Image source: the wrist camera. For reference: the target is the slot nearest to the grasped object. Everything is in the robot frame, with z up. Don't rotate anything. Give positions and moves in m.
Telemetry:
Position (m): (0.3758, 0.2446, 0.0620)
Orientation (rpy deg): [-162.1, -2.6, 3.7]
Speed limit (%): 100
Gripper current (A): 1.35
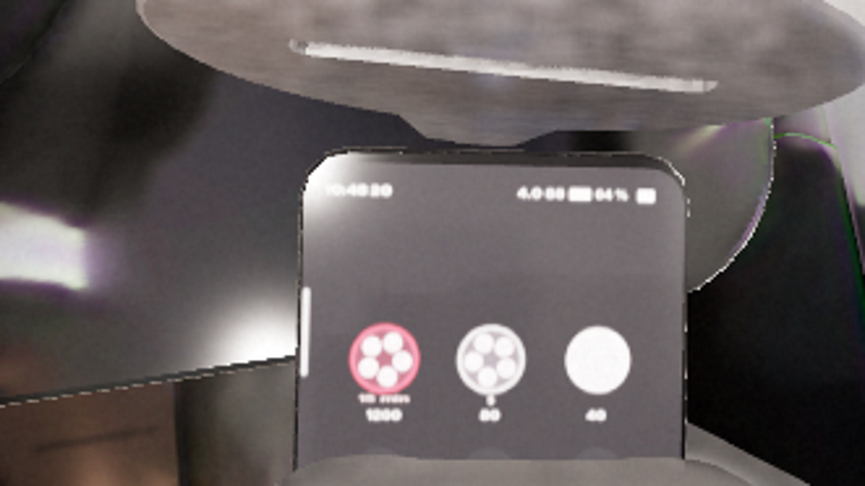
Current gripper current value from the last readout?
1.35 A
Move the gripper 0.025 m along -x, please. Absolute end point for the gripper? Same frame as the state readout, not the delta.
(0.3508, 0.2446, 0.0620)
